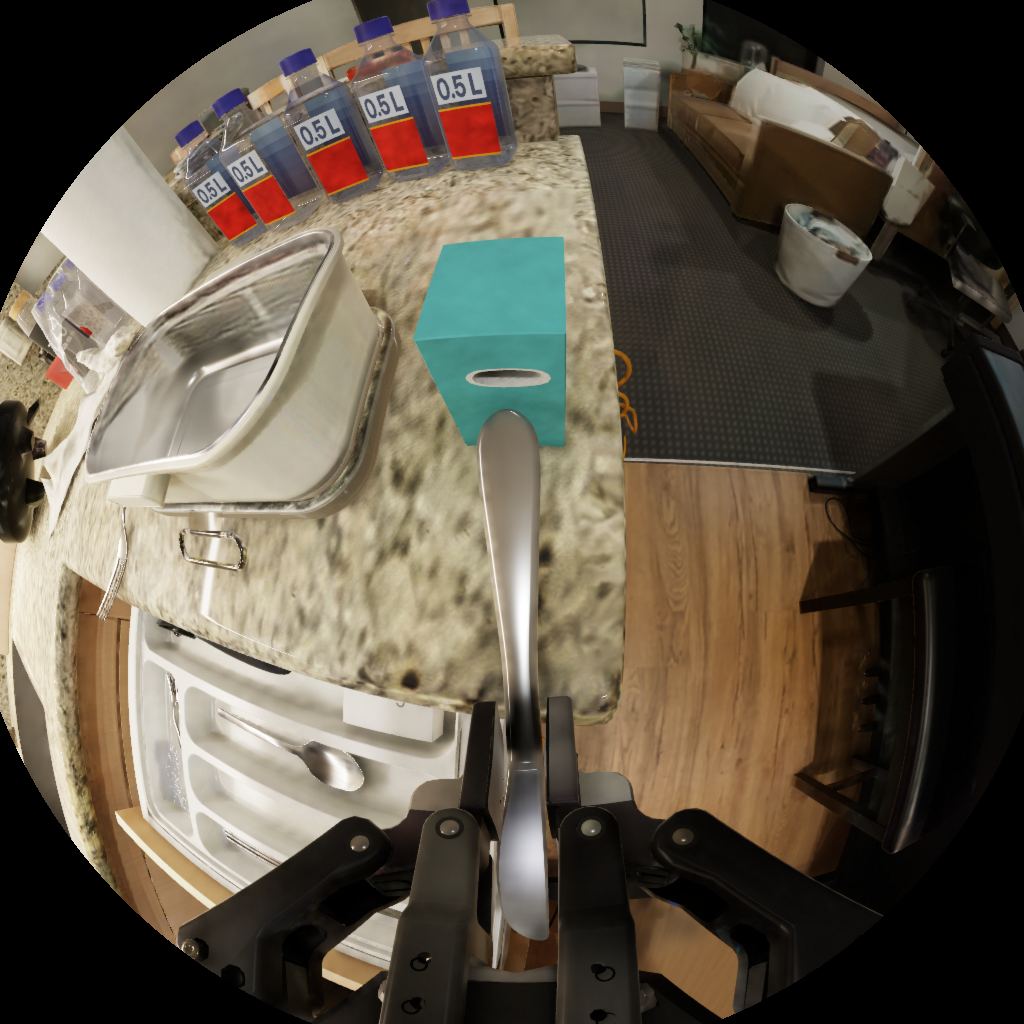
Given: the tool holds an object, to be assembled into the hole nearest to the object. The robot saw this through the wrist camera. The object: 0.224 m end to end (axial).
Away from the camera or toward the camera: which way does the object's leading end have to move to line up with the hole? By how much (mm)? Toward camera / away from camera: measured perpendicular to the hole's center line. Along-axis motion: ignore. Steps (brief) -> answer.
Leading end at (505, 409), hole at (507, 378)
Gap along the axis ≈ 5.8 mm
Pushed straight in, it lands at (507, 394)
Its miss has a component of 16.0 px away from the camera
Scale that way ≈ 1.83 px/mm
Offset = 16.0 / 1.83 = 8.7 mm
=> Toward, 8.7 mm
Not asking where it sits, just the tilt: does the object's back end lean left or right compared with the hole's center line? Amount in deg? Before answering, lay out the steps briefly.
Leading end at (505, 409)
50 mm back along its center line: (513, 572)
If it were straight, that would be at (491, 571)
The difference has a component of 22.6 px right
At about 3.57 px/mm, that's 22.6 / 3.57 = 6.3 mm
Its back end leans asin(6.3 / 50) = 7° that way, so its leading end points left
=> Right, 7 deg
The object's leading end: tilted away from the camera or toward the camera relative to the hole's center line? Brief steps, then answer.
If it were straight, the object would be seen about 58° from end-on
It's seen about 68° from end-on
Its back end leans 68 - 58 = 10° away from the camera, so its leading end points toward the camera
=> Toward
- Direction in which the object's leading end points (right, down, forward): [-0.05, -0.99, 0.12]
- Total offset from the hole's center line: 8.7 mm
